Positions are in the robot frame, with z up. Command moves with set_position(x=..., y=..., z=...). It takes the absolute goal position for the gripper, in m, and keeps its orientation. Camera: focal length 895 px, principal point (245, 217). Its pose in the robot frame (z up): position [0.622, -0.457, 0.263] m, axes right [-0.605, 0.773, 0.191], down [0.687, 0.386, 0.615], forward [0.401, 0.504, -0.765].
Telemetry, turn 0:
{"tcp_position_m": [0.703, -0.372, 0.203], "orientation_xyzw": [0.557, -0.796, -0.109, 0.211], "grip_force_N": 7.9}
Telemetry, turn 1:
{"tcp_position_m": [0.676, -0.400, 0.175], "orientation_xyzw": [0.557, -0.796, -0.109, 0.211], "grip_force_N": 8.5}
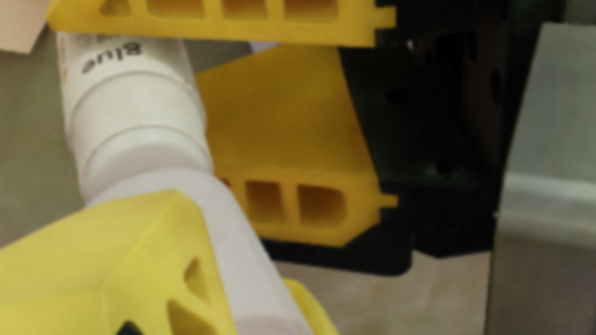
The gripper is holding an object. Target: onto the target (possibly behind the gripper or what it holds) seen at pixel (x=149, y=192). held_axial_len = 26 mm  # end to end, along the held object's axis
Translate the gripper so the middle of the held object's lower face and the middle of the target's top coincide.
set_position(x=0.682, y=-0.393, z=0.153)

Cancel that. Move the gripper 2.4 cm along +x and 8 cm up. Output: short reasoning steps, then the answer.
Now at [0.676, -0.400, 0.175]
Move by [0.024, 0.000, 0.080]
x: 0.676 + 0.024 = 0.700
y: -0.400 + 0.000 = -0.400
z: 0.175 + 0.080 = 0.255
So: set_position(x=0.700, y=-0.400, z=0.255)

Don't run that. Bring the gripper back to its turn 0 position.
set_position(x=0.703, y=-0.372, z=0.203)
